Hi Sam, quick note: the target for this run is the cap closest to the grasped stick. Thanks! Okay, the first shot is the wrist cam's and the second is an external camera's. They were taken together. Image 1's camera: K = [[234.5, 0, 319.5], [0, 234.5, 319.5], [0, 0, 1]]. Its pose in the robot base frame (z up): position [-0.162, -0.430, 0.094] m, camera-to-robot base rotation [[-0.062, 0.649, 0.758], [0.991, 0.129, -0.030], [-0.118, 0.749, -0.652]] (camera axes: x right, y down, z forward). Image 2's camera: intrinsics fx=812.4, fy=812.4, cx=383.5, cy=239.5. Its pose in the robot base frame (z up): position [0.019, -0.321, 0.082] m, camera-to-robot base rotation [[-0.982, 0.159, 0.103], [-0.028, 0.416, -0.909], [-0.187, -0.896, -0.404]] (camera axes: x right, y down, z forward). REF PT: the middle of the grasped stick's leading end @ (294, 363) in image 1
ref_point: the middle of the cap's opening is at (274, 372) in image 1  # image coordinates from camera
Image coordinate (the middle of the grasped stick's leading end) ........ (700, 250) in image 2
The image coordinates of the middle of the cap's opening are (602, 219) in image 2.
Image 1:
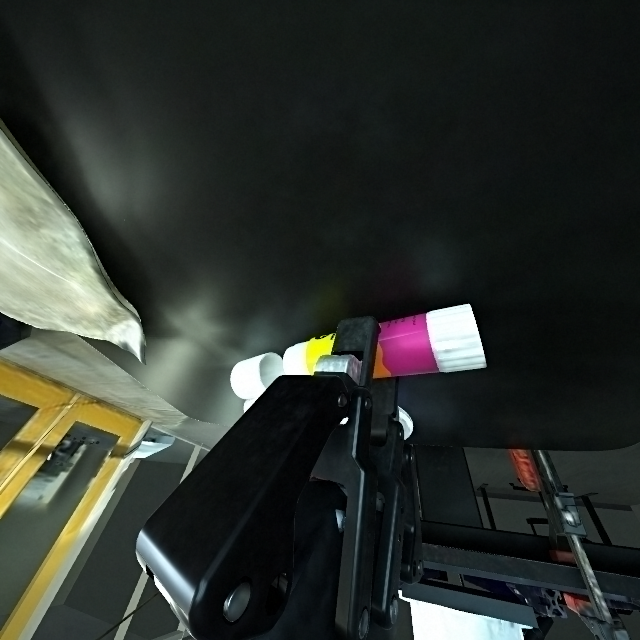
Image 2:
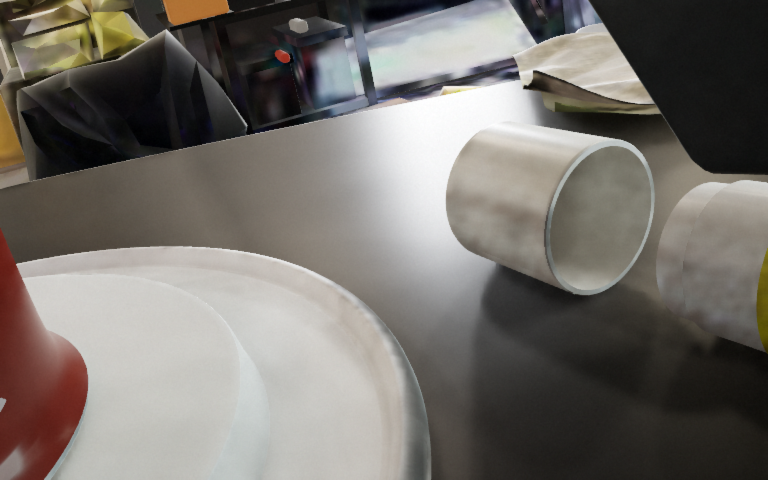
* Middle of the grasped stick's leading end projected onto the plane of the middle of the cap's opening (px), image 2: (610, 224)
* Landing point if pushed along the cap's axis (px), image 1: (272, 369)
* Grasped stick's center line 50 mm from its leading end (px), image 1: (361, 353)
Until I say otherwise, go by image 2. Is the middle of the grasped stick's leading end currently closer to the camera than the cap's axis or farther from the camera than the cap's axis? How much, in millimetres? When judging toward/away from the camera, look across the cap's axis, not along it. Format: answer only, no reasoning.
Farther, 3 mm
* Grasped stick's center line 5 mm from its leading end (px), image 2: (726, 256)
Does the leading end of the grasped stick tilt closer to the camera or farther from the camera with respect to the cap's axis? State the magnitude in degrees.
Farther, 3 degrees
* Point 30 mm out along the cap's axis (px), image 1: (307, 364)
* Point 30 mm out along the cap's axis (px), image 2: (748, 260)
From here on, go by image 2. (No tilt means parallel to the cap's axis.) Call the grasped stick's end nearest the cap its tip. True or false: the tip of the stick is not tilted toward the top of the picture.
True
